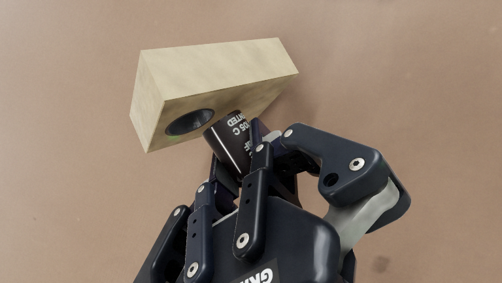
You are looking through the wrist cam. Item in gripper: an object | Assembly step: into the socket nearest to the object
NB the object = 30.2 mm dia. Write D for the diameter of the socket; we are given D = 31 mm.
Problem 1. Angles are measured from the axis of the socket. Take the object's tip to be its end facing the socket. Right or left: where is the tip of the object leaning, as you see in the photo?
left
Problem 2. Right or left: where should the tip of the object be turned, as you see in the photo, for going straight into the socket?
right
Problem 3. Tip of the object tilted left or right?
Left
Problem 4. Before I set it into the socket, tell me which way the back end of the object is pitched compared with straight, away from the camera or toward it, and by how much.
Away from the camera by 12°
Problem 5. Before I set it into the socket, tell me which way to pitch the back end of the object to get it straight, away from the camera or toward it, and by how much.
Toward the camera by 12°
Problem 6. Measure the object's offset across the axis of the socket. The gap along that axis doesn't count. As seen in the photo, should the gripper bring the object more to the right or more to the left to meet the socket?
It should bring it more to the left.
